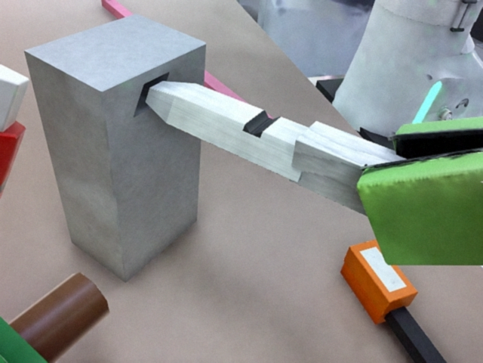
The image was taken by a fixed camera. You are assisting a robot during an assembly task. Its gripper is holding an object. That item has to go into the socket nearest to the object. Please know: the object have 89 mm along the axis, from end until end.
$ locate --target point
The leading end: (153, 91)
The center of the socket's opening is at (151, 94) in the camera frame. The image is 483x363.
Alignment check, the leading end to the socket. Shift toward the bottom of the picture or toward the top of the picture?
down

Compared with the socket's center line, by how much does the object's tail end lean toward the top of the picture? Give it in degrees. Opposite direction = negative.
3

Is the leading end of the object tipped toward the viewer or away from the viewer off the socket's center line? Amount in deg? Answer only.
away, 1 degree

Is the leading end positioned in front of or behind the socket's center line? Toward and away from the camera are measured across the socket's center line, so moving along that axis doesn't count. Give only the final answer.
in front

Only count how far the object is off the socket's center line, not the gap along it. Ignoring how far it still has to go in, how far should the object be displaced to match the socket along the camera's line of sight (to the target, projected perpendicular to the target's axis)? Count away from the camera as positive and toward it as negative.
+0.9 mm

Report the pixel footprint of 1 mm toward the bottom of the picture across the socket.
3.0

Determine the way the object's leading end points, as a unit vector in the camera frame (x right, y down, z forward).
[-0.83, -0.40, 0.40]

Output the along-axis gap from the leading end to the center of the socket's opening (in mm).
0.9 mm

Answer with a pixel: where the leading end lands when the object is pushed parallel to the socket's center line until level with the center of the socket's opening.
(151, 90)
